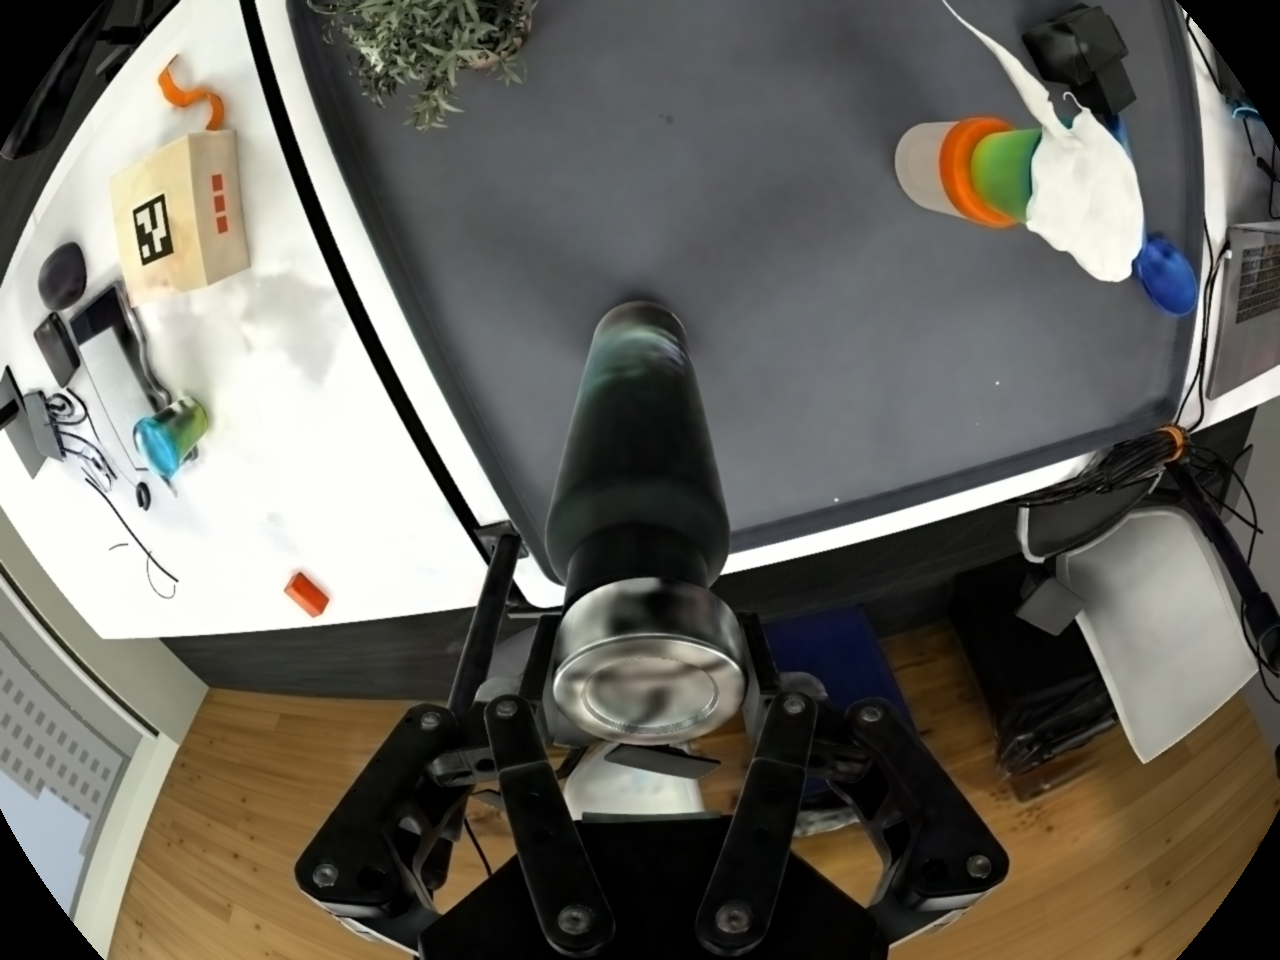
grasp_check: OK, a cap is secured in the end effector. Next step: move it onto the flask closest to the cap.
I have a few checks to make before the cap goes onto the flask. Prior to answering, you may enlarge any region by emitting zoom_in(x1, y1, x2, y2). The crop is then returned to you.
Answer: zoom_in(450, 460, 790, 800)
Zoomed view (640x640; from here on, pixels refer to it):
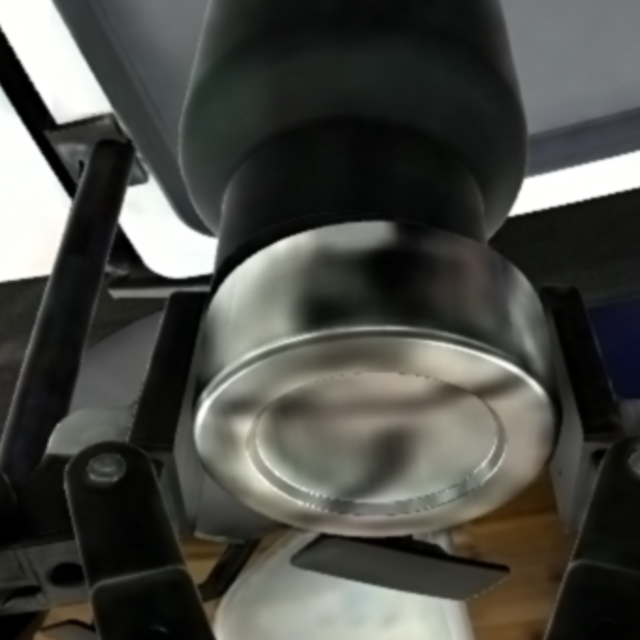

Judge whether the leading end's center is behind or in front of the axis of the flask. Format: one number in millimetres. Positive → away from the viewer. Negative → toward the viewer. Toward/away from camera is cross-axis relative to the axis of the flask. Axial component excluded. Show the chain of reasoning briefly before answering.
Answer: Leading end at (375, 344), flask at (351, 310)
Gap along the axis ≈ 7.0 mm
Pushed straight on, it lands at (374, 311)
Its miss has a component of 1.2 px away from the viewer
Scale that way ≈ 3.56 px/mm
Offset = 1.2 / 3.56 = 0.3 mm
So: 0.3

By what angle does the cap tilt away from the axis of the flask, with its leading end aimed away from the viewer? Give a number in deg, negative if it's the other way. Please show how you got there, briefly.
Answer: Leading end at (375, 344)
20 mm back along its center line: (376, 442)
If it were straight, that would be at (376, 447)
The difference has a component of 5.4 px toward the viewer
At about 3.19 px/mm, that's 5.4 / 3.19 = 1.7 mm
Its tail end leans asin(1.7 / 20) = 5° that way, so its leading end points away from the viewer
So: 5

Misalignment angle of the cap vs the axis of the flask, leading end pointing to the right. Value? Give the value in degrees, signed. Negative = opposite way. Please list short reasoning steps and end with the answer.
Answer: Leading end at (375, 344)
20 mm back along its center line: (376, 442)
If it were straight, that would be at (376, 447)
The difference has a component of 0.1 px to the right
At about 6.6 px/mm, that's 0.1 / 6.6 = 0.0 mm
Its tail end leans asin(0.0 / 20) = 0° that way
So: 0
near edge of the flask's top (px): (350, 211)
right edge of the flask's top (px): (494, 308)
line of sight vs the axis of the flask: 52 deg
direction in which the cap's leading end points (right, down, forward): [0.00, -0.50, 0.86]
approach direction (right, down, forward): [0.00, -0.58, 0.82]
